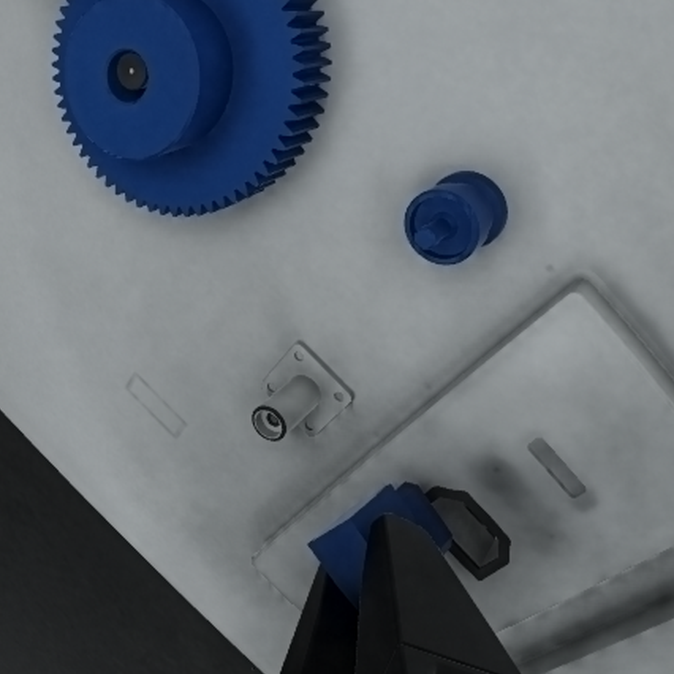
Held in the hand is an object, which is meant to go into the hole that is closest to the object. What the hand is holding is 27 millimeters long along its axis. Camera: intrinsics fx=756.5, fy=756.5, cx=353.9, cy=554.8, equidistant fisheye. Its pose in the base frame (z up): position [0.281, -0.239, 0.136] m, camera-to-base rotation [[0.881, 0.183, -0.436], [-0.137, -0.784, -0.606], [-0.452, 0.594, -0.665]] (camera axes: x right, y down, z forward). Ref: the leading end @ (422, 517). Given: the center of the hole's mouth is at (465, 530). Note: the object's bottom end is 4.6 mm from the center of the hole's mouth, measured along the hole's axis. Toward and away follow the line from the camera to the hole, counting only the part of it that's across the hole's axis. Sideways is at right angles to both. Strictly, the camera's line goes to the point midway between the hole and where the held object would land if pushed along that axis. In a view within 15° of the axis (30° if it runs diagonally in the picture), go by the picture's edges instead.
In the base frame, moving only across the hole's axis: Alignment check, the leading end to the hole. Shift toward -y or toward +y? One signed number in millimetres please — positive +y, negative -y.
-5.0

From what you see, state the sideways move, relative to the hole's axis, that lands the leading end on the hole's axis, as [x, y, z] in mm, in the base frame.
[7.6, -5.0, 0.0]

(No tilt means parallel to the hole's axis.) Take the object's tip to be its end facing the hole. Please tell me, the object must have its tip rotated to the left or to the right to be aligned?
To the left.

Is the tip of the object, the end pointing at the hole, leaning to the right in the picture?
Yes

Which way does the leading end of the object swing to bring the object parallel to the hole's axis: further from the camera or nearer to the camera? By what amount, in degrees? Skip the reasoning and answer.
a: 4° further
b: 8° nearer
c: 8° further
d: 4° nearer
b

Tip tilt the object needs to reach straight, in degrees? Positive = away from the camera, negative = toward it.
-8°

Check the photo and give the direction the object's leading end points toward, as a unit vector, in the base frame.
[0.02, -0.16, -0.99]

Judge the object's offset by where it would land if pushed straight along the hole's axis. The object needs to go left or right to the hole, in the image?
Right

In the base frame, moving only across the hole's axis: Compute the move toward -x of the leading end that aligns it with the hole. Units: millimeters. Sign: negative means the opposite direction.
-7.6

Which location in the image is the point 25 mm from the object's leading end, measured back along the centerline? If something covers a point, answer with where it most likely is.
(365, 574)

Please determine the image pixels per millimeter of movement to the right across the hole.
4.7

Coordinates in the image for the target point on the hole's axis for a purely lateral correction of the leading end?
(457, 543)

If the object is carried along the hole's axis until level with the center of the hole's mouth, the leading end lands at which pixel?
(430, 505)
